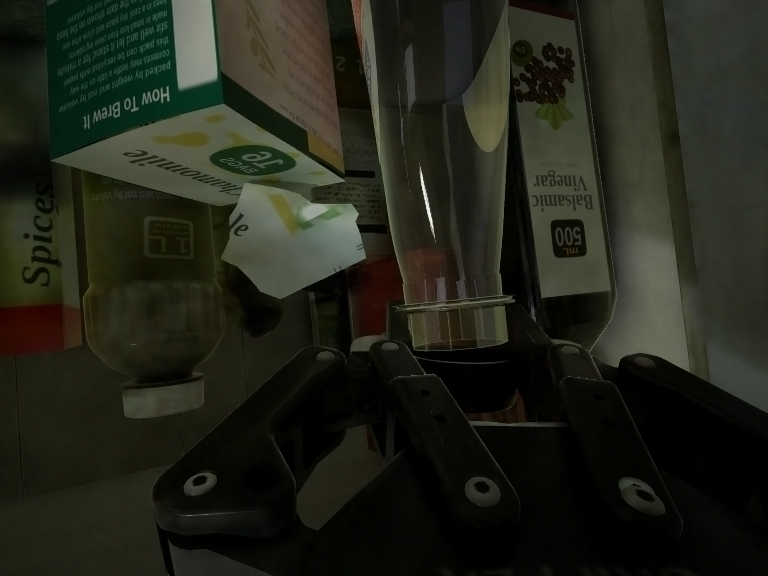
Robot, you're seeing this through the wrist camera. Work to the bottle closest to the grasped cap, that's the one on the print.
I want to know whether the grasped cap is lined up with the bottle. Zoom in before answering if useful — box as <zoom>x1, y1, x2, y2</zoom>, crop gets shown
<zoom>380, 280, 570, 470</zoom>
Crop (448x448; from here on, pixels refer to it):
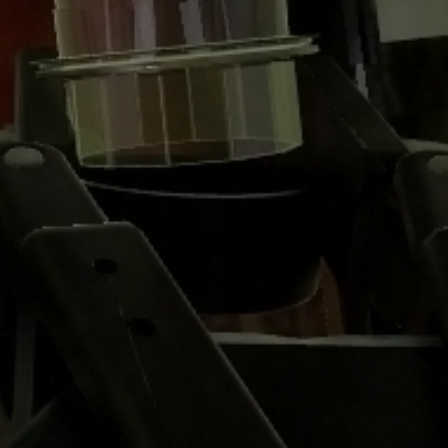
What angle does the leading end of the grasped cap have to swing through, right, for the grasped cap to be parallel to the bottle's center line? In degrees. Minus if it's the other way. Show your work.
Leading end at (185,171)
10 mm back along its center line: (183,238)
If it were straight, that would be at (191,238)
The difference has a component of 8.4 px left
At about 6.73 px/mm, that's 8.4 / 6.73 = 1.2 mm
Its tail end leans asin(1.2 / 10) = 7° that way, so its leading end points right
Answer: -7
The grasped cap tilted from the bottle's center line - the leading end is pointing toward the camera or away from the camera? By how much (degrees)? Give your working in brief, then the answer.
Leading end at (185,171)
10 mm back along its center line: (183,238)
If it were straight, that would be at (191,238)
The difference has a component of 0.5 px away from the camera
At about 1.24 px/mm, that's 0.5 / 1.24 = 0.4 mm
Its tail end leans asin(0.4 / 10) = 2° that way, so its leading end points toward the camera
Answer: Toward, 2°
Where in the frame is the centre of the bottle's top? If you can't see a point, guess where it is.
(182,151)
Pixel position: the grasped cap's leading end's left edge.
(51,165)
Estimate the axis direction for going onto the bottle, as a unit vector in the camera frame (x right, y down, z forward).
[-0.09, -0.99, 0.04]
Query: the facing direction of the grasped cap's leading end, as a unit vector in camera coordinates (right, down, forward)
[0.03, -1.00, -0.01]
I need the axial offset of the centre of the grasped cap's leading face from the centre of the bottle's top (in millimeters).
3.0 mm
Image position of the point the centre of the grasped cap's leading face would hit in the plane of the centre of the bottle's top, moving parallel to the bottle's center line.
(183,152)
